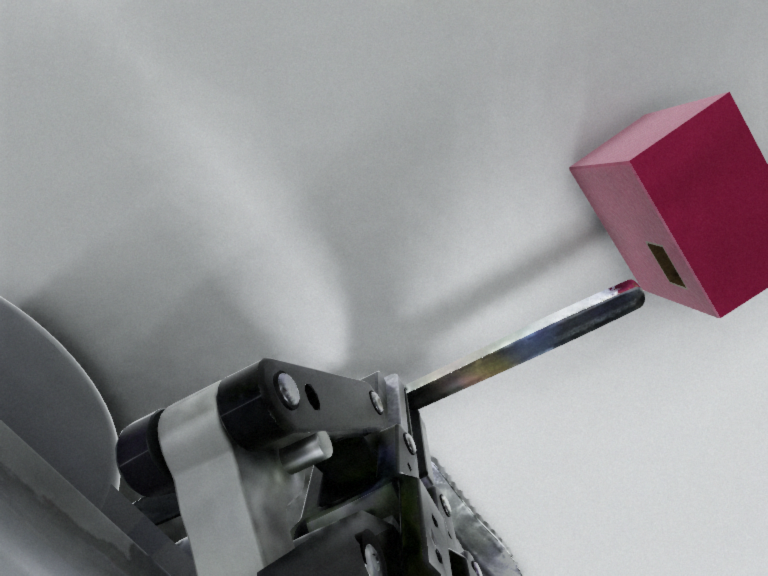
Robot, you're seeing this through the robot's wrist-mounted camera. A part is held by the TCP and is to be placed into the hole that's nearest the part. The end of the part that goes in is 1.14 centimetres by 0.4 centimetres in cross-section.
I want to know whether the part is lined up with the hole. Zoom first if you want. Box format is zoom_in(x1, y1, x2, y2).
zoom_in(530, 220, 730, 420)
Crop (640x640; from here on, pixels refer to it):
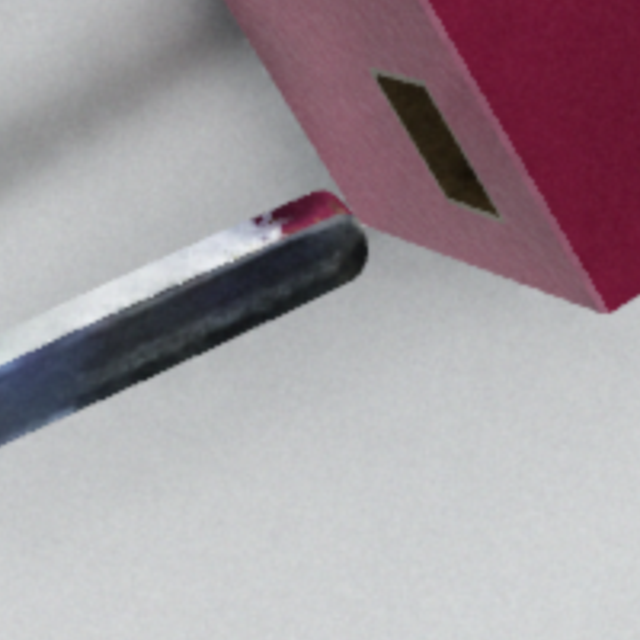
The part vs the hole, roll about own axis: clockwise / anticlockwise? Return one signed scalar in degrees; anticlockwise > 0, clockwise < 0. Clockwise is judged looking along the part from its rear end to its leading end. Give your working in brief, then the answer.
Across its leading end, its midline runs from (344, 215) to (367, 237)
Matched to the hole, that would run from (346, 221) to (365, 231)
So it's rolled about 23° clockwise
Answer: -23
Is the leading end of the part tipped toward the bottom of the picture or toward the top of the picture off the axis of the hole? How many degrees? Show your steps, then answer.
Leading end at (355, 226)
30 mm back along its center line: (78, 352)
If it were straight, that would be at (104, 392)
The difference has a component of 47.6 px toward the top of the picture
At about 10.04 px/mm, that's 47.6 / 10.04 = 4.7 mm
Its rear end leans asin(4.7 / 30) = 9° that way, so its leading end points toward the bottom of the picture
Answer: Down, 9 degrees
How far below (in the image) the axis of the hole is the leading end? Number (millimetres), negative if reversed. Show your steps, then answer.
Leading end at (355, 226), hole at (435, 143)
Gap along the axis ≈ 9.6 mm
Pushed straight in, it lands at (438, 172)
Its miss has a component of 25.3 px toward the bottom of the picture
Scale that way ≈ 10.53 px/mm
Offset = 25.3 / 10.53 = 2.4 mm
Answer: +2.4
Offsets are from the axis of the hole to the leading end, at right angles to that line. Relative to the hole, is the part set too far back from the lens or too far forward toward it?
Too far back from the lens, 4.2 mm.
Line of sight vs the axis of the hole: 70 degrees
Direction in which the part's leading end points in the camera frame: [0.89, -0.44, -0.14]
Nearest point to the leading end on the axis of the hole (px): (350, 199)
